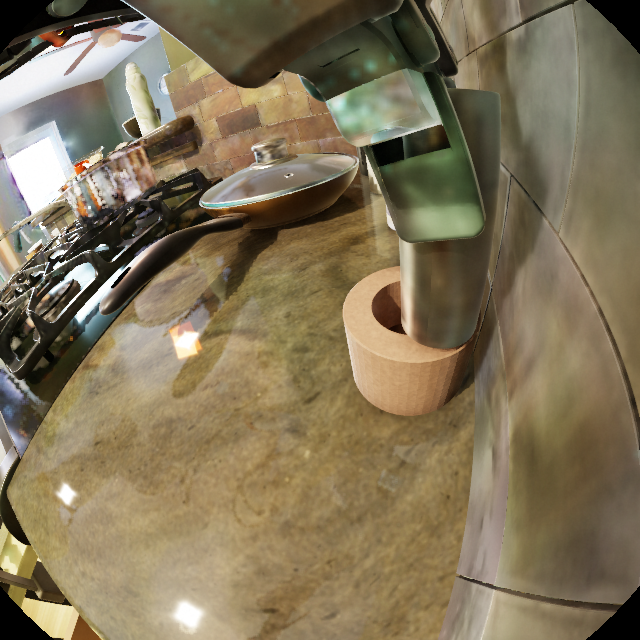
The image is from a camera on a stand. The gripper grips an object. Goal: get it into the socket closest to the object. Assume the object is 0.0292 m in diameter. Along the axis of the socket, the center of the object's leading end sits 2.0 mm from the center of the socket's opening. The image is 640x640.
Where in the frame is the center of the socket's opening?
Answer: (412, 304)
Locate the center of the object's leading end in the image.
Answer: (438, 320)
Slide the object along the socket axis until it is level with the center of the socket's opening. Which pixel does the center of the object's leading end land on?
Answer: (438, 324)
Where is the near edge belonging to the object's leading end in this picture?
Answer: (437, 350)
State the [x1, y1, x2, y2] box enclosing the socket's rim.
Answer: [371, 279, 452, 335]
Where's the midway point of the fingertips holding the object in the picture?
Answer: (451, 214)
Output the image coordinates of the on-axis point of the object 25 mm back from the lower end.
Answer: (444, 264)
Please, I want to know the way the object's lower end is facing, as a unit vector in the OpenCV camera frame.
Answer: [0.19, 0.72, 0.67]
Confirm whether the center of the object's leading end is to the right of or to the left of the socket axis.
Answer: right
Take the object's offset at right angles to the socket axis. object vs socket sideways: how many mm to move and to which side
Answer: 11.0 mm, left
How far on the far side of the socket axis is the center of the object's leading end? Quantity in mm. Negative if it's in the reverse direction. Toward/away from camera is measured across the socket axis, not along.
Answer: -9.8
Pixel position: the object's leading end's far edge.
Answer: (439, 295)
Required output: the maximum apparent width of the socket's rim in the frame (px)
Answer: 82
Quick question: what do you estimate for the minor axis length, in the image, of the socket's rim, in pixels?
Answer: 55
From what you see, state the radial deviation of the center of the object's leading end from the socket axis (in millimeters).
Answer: 14.8
